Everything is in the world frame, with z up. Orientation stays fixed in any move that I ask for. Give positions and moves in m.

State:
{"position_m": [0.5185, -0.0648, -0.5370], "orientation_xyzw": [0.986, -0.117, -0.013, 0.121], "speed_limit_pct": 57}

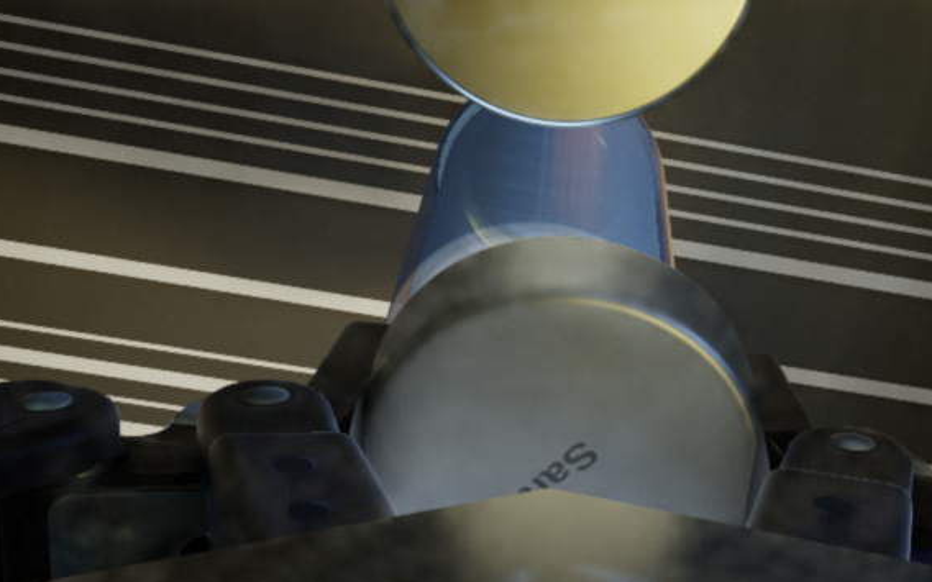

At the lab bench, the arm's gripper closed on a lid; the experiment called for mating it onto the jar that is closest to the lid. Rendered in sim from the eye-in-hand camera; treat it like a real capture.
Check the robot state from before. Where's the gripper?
[0.5185, -0.0648, -0.5370]
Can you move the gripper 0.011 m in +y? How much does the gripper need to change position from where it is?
[0.0000, 0.0110, 0.0000]
